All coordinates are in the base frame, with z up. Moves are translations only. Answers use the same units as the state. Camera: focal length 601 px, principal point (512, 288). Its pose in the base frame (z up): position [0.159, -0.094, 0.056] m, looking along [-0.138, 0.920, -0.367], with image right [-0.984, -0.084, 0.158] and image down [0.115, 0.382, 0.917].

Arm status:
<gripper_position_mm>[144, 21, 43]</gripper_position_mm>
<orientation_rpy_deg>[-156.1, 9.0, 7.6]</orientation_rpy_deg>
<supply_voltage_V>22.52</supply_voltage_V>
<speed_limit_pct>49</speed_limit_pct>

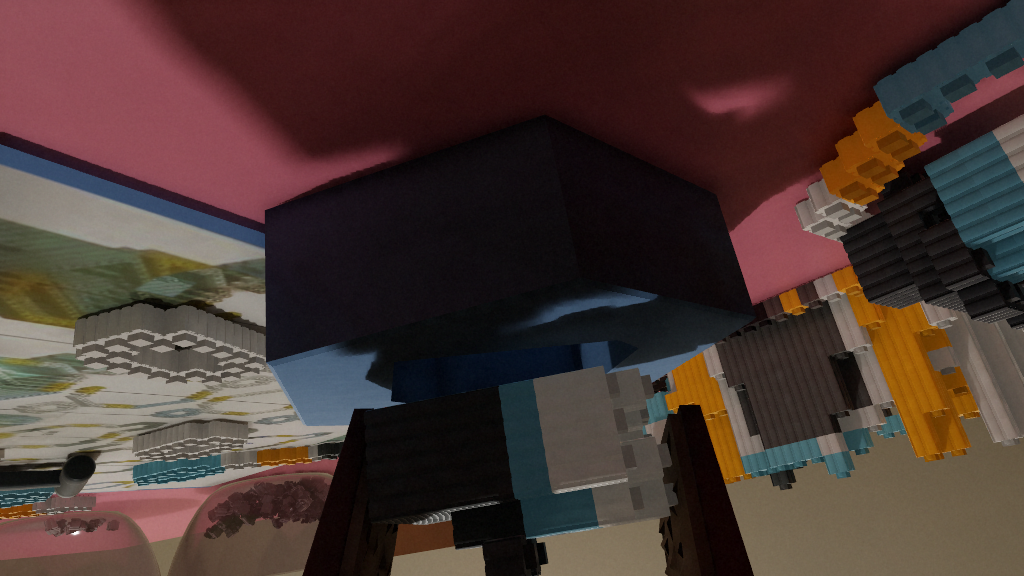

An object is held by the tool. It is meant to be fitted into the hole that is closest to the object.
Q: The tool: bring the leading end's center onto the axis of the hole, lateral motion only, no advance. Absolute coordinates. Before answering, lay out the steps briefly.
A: Now at [144, 21, 43]
Move by [1, 9, 0]
x: 144 + 1 = 145
y: 21 + 9 = 30
z: 43 + 0 = 43
=> [145, 30, 43]
